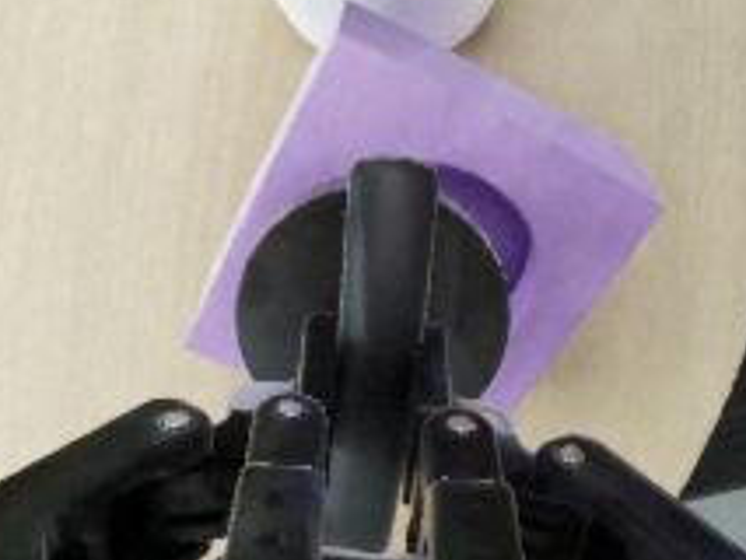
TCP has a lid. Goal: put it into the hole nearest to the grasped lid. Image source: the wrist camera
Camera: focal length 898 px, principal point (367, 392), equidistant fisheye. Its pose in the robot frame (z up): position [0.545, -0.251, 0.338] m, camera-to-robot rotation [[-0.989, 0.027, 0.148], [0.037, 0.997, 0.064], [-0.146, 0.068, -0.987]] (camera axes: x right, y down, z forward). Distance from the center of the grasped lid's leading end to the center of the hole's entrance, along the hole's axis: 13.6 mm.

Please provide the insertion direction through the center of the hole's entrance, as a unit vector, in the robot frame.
[0.07, -0.54, -0.84]

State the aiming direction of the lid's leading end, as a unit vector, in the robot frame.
[0.12, -0.35, -0.93]

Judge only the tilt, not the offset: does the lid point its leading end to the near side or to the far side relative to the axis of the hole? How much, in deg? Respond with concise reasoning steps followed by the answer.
Leading end at (372, 297)
50 mm back along its center line: (372, 370)
If it were straight, that would be at (367, 414)
The difference has a component of 40.3 px to the near side
At about 3.71 px/mm, that's 40.3 / 3.71 = 10.9 mm
Its back end leans asin(10.9 / 50) = 13° that way, so its leading end points to the far side
=> 13° to the far side
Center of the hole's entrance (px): (414, 277)
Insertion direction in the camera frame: [0.03, -0.60, 0.80]
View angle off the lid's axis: 18°
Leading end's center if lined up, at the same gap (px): (415, 302)
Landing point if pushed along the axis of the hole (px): (374, 272)
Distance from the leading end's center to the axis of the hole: 11.2 mm
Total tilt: 13°
